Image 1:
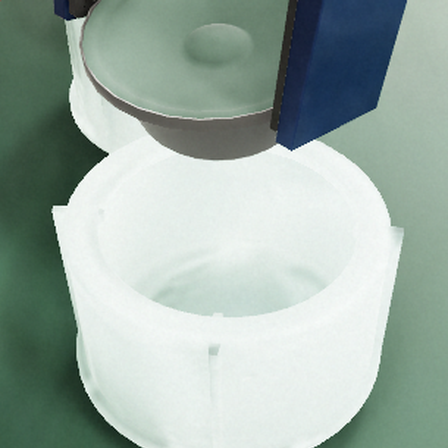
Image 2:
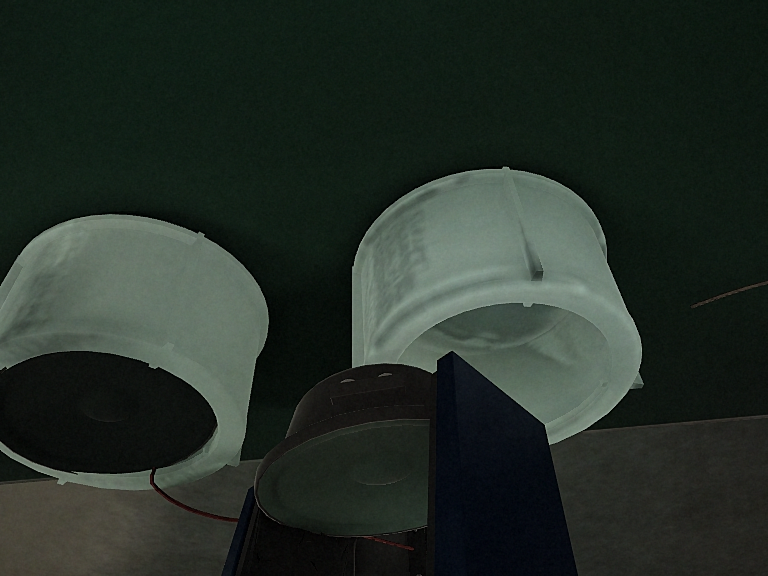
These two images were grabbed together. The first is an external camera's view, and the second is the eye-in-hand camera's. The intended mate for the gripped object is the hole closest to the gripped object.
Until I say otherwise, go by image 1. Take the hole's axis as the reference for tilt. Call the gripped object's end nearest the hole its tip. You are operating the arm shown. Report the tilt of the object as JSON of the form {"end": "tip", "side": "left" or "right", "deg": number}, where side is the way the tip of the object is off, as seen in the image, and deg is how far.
{"end": "tip", "side": "right", "deg": 4.4}

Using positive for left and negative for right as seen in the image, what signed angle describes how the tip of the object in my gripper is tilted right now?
-4.4°

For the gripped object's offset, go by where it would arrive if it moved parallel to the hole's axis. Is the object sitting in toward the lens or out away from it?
out

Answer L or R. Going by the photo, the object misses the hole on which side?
L

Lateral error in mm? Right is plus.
-0.7 mm

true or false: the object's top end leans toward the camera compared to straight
true

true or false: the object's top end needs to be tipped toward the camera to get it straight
false
